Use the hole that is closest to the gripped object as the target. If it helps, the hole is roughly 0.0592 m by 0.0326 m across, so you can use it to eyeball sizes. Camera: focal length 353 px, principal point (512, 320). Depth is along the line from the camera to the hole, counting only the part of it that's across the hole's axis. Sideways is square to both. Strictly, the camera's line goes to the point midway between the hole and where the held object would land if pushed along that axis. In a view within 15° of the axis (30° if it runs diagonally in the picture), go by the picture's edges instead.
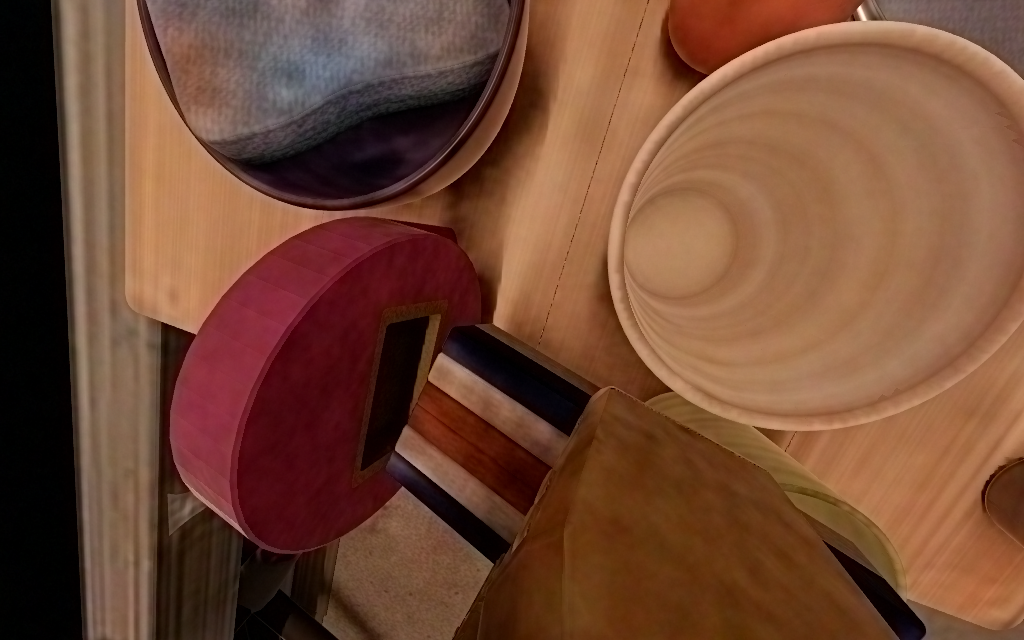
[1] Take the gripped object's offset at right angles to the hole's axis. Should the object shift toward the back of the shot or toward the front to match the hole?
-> Toward the back

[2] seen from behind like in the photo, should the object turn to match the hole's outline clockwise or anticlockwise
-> anticlockwise

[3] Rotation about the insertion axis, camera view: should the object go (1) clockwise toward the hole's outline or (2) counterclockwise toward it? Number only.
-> 2

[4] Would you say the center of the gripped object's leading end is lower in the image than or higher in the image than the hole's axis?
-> Higher

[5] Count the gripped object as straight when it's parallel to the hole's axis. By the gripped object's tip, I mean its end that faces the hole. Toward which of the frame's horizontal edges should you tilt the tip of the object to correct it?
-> Toward the bottom edge

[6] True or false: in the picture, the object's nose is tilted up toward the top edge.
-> True

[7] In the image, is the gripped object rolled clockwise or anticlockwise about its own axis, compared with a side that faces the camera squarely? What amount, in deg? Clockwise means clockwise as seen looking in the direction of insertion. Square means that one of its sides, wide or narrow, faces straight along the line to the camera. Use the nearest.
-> Anticlockwise, 28.5°
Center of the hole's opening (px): (402, 388)
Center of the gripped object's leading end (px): (440, 391)
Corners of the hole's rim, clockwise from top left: (386, 324), (441, 313), (414, 435), (359, 473)
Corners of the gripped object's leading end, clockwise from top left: (450, 324), (491, 322), (433, 440), (381, 471)
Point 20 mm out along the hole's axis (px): (445, 409)
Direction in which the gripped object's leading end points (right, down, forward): [-0.82, -0.48, 0.31]
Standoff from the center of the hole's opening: 17.8 mm
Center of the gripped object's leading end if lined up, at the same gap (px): (440, 406)
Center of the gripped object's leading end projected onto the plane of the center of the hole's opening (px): (401, 373)
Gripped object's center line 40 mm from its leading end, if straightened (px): (540, 439)
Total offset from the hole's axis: 7.9 mm
